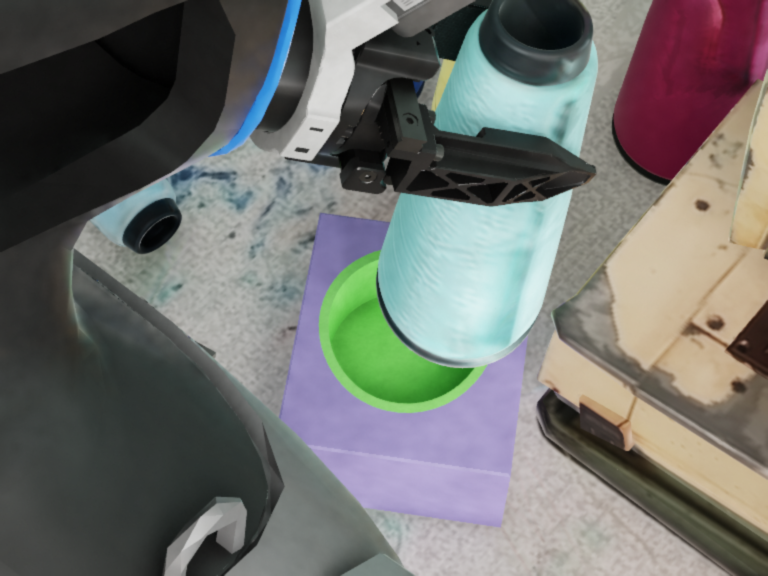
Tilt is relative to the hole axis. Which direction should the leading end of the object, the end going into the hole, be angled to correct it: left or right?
right
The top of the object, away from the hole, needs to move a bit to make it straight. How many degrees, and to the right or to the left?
6.2° to the left
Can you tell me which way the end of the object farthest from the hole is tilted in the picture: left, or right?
Right
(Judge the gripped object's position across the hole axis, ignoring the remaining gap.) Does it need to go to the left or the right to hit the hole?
left
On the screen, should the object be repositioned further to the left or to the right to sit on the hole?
It should be repositioned further to the left.
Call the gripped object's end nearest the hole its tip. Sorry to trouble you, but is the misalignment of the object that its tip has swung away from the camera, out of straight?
No
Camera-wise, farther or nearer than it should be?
Nearer
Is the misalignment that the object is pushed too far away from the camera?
No
